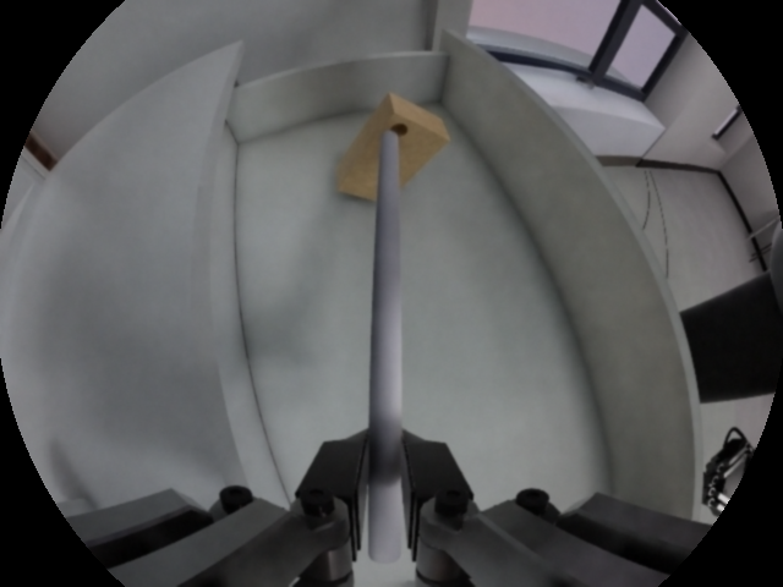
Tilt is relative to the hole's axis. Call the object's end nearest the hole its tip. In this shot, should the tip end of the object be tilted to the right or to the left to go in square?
It should be tilted to the left.

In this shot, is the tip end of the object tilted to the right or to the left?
It's tilted to the right.

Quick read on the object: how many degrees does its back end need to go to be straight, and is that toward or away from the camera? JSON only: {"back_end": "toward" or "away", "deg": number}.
{"back_end": "away", "deg": 9}

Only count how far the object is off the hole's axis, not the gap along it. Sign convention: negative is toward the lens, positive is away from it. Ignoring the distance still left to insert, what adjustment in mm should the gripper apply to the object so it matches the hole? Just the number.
5

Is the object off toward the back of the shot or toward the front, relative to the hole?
Toward the front

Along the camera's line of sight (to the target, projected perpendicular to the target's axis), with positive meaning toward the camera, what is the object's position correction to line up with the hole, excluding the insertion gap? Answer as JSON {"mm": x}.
{"mm": -5}

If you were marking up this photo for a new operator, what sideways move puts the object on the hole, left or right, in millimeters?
Right, 7 mm
